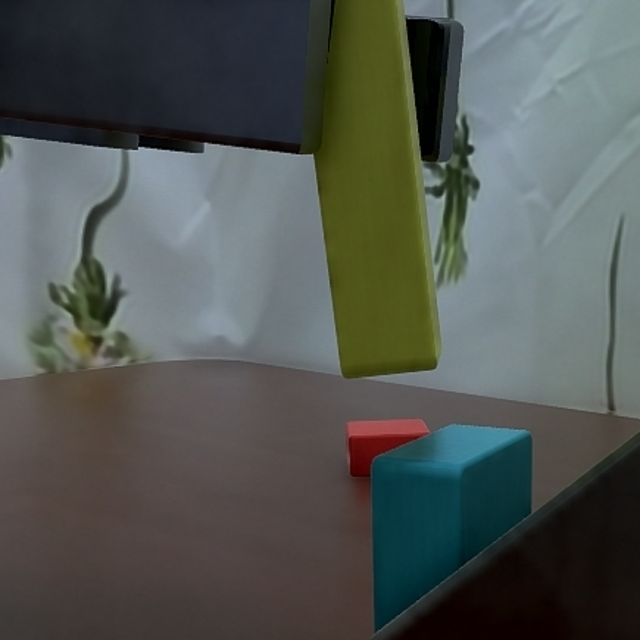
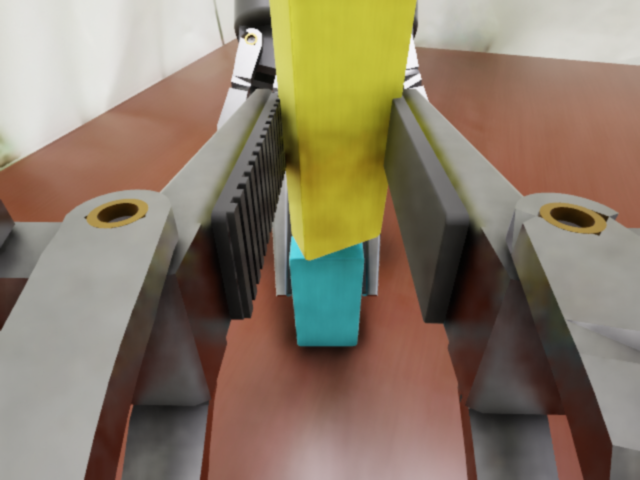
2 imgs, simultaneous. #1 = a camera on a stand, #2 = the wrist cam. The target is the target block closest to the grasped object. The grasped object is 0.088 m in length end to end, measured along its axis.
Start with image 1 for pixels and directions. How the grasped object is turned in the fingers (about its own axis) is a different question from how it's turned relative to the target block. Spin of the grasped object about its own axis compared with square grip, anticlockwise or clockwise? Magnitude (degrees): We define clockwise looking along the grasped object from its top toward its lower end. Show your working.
Across its lower end, its midline runs from (352, 370) to (440, 360)
Square in the fingers, that would run from (358, 367) to (435, 363)
So it's rolled about 25° anticlockwise
Answer: 25° anticlockwise
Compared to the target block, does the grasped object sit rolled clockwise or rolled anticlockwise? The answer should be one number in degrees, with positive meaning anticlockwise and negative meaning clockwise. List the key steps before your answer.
Across its lower end, its midline runs from (352, 370) to (440, 360)
Matched to the target block, that would run from (357, 367) to (436, 363)
So it's rolled about 24° anticlockwise
Answer: 24
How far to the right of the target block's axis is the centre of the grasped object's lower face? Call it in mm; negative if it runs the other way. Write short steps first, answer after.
Lower end at (396, 365), target block at (456, 441)
Gap along the axis ≈ 11.7 mm
Pushed straight on, it lands at (398, 442)
Its miss has a component of 58.1 px to the left
Scale that way ≈ 6.65 px/mm
Offset = 58.1 / 6.65 = 8.7 mm
Answer: -8.7
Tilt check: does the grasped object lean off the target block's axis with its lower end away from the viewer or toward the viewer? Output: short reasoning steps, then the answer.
Lower end at (396, 365)
50 mm back along its center line: (354, 15)
If it were straight, that would be at (387, 11)
The difference has a component of 2.4 px away from the viewer
At about 1.28 px/mm, that's 2.4 / 1.28 = 1.9 mm
Its top leans asin(1.9 / 50) = 2° that way, so its lower end points toward the viewer
Answer: toward
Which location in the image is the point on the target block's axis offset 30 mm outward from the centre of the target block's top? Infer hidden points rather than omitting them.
(453, 240)
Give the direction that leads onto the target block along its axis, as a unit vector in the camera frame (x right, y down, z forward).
[0.01, 0.98, 0.19]
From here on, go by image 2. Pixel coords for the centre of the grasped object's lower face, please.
(336, 236)
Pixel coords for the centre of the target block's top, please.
(326, 245)
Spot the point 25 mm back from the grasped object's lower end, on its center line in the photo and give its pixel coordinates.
(337, 180)
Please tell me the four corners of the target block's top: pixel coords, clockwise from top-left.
(291, 233), (361, 232), (364, 258), (288, 259)
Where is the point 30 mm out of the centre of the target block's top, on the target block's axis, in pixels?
(325, 179)
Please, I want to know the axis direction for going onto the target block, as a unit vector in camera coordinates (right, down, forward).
[0.02, 0.74, 0.67]
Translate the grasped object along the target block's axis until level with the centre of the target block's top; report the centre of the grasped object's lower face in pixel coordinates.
(335, 259)
